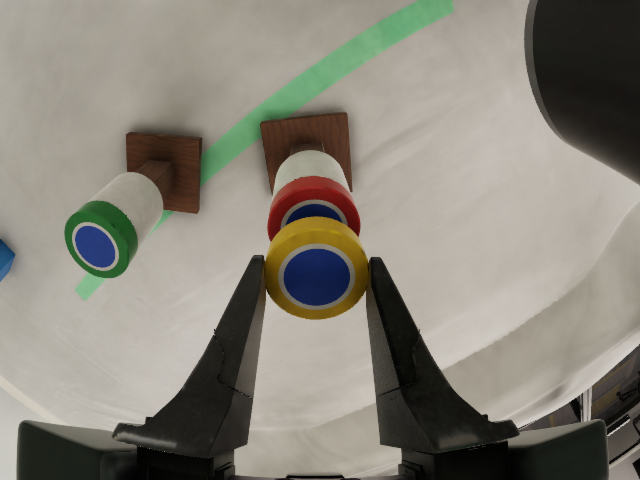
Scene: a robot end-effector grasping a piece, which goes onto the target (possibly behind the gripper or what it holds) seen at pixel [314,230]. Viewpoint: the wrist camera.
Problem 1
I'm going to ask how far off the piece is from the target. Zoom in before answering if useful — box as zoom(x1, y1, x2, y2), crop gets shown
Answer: zoom(230, 170, 410, 350)
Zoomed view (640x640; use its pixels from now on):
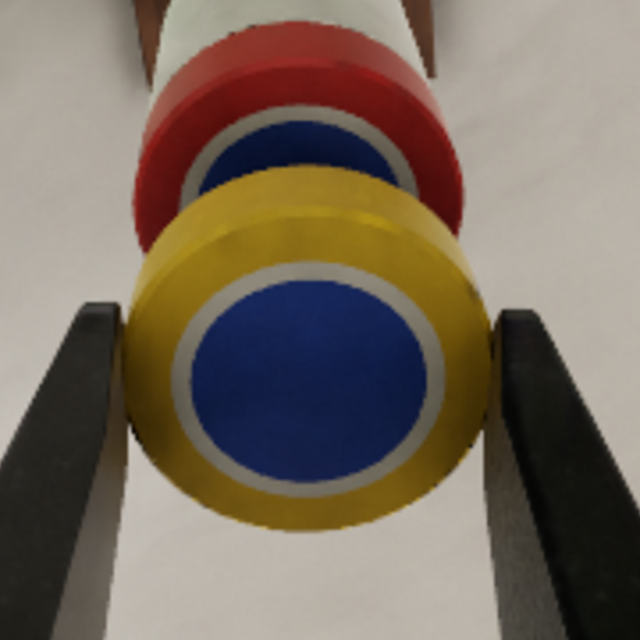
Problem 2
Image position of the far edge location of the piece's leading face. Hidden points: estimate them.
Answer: (317, 471)
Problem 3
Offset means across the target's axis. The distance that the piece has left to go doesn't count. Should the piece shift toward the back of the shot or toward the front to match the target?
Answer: Toward the front
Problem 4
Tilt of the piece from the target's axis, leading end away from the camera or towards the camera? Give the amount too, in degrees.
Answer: 7° away
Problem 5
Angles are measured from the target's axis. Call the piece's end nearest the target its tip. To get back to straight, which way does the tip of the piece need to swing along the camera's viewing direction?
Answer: Toward the camera
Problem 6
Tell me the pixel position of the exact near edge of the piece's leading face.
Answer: (292, 163)
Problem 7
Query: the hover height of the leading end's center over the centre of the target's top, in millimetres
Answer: 12.8
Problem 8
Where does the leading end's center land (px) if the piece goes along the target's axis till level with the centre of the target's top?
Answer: (300, 268)
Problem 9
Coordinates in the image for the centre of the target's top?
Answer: (299, 214)
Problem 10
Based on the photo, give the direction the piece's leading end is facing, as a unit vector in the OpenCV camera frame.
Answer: [-0.04, -0.41, 0.91]
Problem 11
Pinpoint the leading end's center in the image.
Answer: (305, 328)
